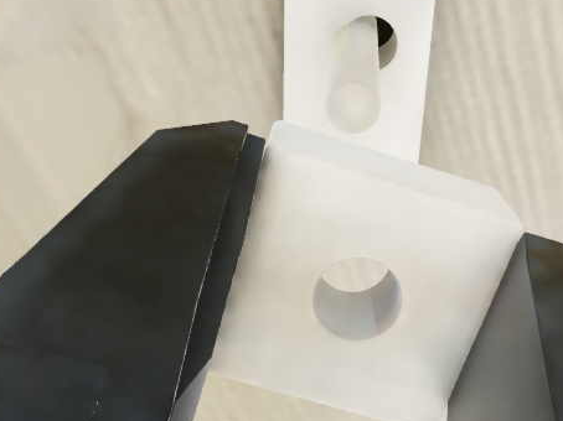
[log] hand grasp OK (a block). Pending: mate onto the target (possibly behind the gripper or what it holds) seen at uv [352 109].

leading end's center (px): (353,256)
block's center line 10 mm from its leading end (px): (356,284)
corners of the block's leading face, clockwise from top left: (275,117), (498,188), (422,377), (215,320)
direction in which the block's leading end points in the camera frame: [-0.05, -0.35, 0.94]
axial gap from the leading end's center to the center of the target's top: 34 mm
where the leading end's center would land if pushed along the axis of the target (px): (356,148)
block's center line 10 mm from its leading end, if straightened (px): (352,299)

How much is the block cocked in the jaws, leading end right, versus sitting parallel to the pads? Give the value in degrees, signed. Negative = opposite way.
0

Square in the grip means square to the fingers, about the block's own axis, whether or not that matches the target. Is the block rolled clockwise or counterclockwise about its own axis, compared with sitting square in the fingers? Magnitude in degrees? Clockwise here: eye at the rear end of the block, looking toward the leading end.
0°

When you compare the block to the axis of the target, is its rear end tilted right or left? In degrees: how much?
right, 3°

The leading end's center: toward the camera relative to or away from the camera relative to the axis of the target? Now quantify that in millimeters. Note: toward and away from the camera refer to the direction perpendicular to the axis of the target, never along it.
away, 7 mm

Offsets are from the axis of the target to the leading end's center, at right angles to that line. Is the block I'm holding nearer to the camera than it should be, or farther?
It's farther than it should be.

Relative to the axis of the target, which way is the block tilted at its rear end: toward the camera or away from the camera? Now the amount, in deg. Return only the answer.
toward, 12°

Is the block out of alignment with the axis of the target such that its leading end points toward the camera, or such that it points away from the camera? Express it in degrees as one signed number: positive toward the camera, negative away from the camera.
-12
